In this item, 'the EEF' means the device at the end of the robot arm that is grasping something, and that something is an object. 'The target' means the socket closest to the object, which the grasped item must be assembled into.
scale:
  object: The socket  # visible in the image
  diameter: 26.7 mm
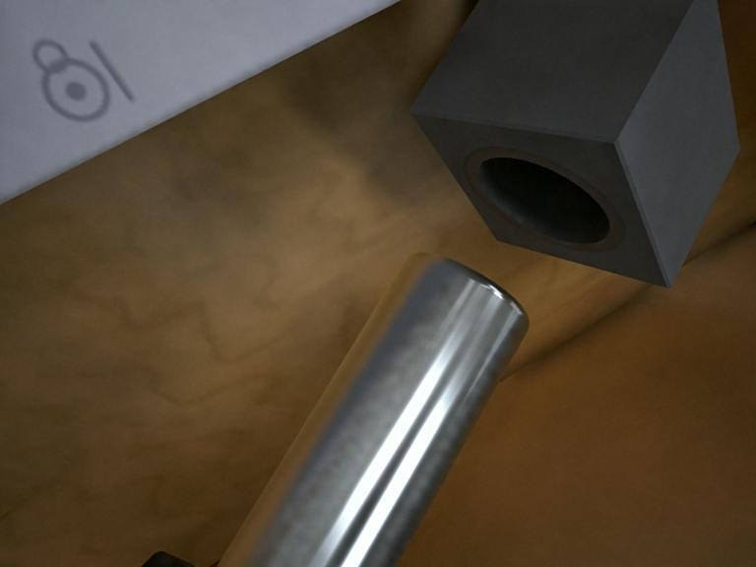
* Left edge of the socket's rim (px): [477, 169]
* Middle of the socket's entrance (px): [540, 202]
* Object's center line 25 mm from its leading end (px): [401, 404]
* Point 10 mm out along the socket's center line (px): [515, 247]
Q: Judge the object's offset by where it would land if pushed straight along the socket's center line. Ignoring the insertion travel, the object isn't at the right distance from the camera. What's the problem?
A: It's too far from the camera.
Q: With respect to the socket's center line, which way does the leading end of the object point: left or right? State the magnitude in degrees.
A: 0.5° right
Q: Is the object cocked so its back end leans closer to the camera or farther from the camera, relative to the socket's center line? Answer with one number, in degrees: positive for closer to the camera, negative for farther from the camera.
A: -0.6
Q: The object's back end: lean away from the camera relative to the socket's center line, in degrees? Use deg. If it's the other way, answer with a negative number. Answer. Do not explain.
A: 0.6
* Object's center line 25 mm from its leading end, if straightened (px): [402, 404]
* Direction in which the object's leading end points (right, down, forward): [0.52, -0.83, 0.20]
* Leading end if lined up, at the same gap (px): [490, 292]
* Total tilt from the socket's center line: 0.8°
